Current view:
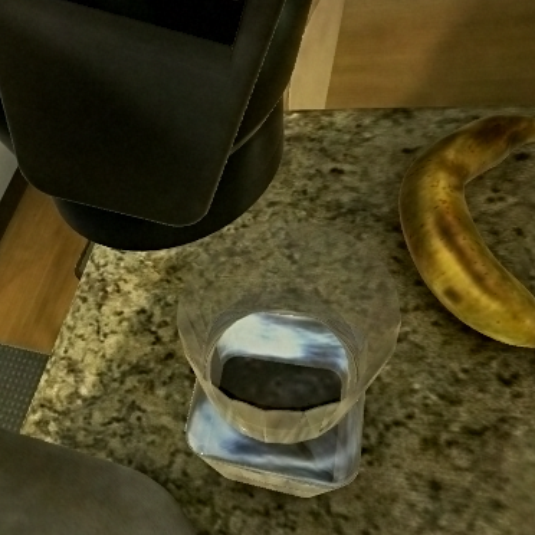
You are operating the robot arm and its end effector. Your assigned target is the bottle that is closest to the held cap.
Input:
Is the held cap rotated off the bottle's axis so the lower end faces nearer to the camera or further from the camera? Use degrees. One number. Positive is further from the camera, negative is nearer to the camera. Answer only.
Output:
1
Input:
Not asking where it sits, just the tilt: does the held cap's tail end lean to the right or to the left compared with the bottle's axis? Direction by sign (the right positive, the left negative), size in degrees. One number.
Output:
1
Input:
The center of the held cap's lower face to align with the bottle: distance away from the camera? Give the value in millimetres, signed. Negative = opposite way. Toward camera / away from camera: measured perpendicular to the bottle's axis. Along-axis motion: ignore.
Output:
-28.9
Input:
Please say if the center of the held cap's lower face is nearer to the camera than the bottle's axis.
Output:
no
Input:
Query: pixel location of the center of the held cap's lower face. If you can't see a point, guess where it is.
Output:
(160, 153)
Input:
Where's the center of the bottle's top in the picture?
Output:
(280, 304)
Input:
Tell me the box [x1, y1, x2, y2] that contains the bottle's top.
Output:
[178, 219, 399, 407]
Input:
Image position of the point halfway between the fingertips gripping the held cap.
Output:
(160, 61)
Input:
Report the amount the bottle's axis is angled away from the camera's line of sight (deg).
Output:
28
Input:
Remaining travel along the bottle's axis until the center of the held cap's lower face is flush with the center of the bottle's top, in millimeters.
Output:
18.7 mm
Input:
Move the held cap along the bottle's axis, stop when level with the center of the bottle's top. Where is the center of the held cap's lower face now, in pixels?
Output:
(179, 215)
